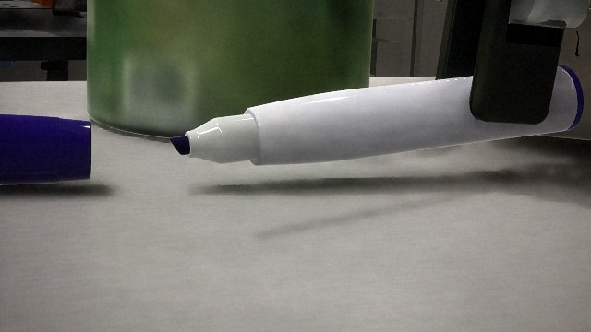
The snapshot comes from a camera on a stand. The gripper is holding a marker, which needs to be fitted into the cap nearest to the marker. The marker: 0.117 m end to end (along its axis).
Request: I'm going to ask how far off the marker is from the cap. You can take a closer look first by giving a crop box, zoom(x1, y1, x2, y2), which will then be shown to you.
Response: zoom(30, 50, 270, 290)
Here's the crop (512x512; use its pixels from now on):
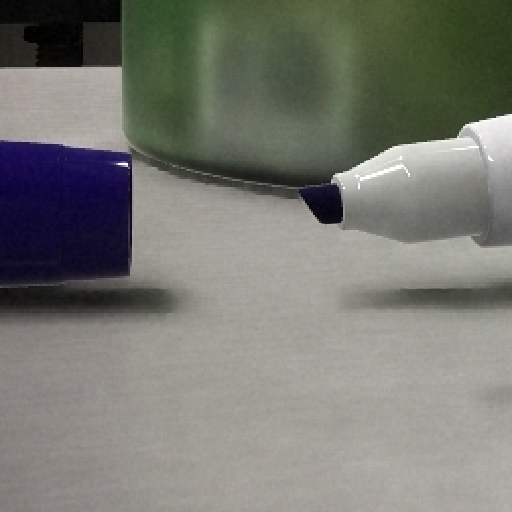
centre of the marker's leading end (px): (298, 200)
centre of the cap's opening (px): (130, 214)
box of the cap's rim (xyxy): [129, 161, 132, 268]
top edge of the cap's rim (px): (131, 161)
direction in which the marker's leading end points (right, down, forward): [-0.93, 0.13, -0.33]
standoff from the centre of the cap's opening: 19 mm
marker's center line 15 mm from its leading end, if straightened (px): (425, 201)
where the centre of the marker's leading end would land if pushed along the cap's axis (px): (130, 198)
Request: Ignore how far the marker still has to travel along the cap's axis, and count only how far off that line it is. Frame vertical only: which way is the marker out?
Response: Toward the top
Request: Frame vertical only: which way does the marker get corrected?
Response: Toward the bottom
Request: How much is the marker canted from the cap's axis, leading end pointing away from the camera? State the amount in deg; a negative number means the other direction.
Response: -10.3
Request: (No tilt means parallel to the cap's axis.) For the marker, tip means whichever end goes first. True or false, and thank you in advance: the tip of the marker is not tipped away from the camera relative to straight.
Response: True
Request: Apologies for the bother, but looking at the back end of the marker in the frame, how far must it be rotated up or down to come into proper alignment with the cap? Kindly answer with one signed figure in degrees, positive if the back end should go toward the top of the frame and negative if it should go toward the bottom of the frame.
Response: -7.5°
